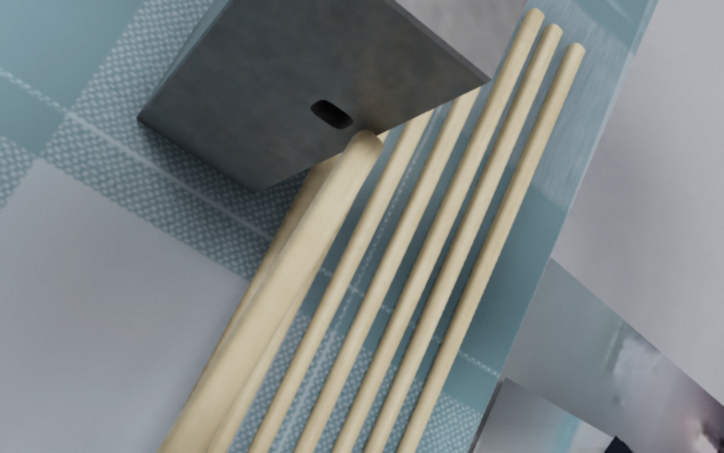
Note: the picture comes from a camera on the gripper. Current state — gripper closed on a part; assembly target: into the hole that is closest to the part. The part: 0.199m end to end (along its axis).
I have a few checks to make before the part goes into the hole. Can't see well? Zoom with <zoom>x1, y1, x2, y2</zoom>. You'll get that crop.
<zoom>230, 40, 510, 320</zoom>
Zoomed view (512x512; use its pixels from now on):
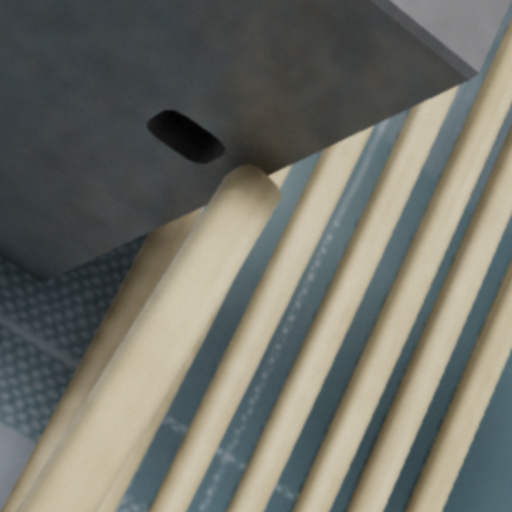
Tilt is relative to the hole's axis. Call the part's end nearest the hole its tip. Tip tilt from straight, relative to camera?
15° away from the camera.
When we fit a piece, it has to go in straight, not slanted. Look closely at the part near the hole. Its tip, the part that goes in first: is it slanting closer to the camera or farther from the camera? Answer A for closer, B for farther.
B
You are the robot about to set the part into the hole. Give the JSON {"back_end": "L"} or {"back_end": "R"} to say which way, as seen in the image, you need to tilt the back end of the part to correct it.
{"back_end": "R"}
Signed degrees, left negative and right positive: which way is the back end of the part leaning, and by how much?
-4°
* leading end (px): (254, 185)
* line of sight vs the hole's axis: 64 degrees
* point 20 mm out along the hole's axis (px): (100, 296)
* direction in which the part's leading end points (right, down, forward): [0.40, -0.72, 0.57]
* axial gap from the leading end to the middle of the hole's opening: 1.0 mm
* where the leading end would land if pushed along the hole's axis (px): (258, 177)
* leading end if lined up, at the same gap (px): (181, 145)
